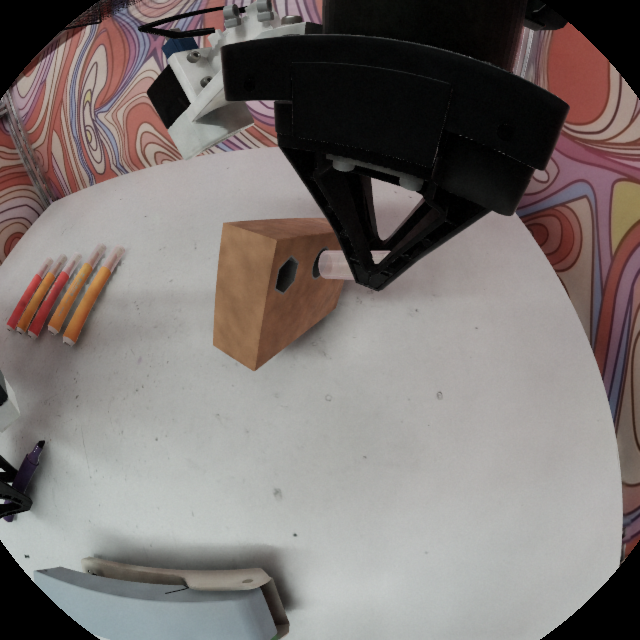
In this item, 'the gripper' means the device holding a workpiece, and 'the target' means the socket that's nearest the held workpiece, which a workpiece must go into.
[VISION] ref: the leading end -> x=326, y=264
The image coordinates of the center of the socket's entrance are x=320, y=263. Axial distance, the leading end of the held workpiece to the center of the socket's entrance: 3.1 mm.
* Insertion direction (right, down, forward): [-0.87, -0.41, 0.29]
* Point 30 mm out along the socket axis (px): x=371, y=283
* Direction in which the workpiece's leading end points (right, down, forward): [-0.84, -0.12, 0.54]
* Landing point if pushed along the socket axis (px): x=321, y=262
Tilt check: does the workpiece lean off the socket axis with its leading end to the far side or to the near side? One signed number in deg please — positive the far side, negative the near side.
14
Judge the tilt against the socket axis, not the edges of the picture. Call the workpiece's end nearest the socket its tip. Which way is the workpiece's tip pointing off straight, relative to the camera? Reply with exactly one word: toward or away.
away
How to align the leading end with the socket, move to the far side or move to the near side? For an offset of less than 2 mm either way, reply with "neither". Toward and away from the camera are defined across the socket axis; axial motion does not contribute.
neither
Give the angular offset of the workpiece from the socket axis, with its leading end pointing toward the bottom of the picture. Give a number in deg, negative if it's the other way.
18
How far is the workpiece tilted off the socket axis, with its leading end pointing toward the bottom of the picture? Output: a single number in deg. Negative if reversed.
18
